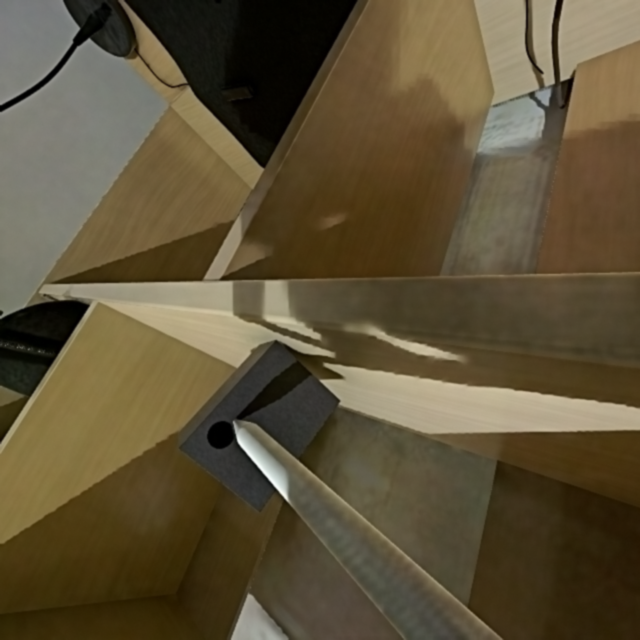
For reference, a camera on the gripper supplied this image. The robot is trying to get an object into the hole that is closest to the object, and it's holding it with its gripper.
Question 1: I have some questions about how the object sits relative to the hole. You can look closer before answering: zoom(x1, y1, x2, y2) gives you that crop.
zoom(190, 370, 290, 470)
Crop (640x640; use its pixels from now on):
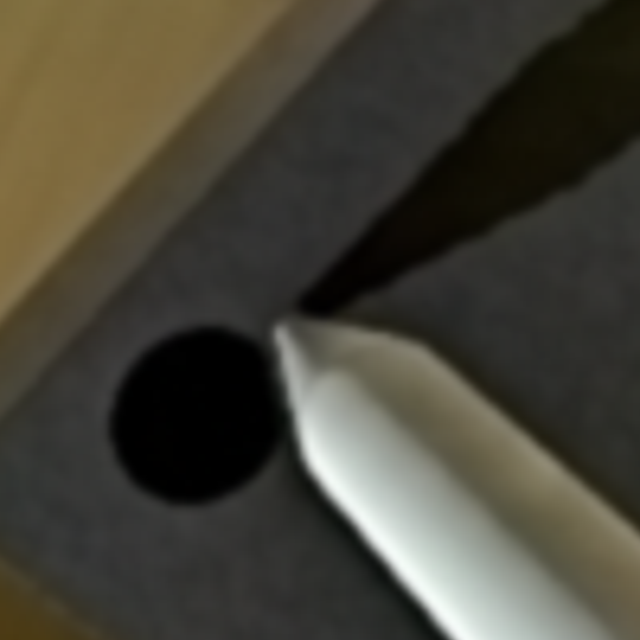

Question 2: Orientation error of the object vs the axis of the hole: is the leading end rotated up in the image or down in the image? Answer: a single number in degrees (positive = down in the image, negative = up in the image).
-9

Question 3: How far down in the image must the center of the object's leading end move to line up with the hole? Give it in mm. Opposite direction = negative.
5

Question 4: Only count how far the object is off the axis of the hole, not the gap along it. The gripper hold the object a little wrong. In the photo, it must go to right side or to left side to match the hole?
Left side

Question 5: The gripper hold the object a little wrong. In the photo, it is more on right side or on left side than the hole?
Right side

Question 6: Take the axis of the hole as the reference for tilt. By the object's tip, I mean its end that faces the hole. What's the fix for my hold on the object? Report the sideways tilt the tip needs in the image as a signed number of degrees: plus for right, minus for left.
8°

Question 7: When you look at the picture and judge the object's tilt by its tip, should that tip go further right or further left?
The tip should go further right.
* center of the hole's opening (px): (200,415)
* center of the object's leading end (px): (288,326)
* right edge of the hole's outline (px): (287,408)
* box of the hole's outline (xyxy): [110, 326, 287, 505]
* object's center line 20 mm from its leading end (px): (395,435)
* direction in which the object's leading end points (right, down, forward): [-0.52, -0.03, 0.85]

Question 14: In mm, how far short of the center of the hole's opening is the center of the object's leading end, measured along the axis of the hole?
Hard to tell when looking along the axis: probably 0 to 5 mm. A look from the side would settle it.
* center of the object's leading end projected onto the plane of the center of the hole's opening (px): (285,324)
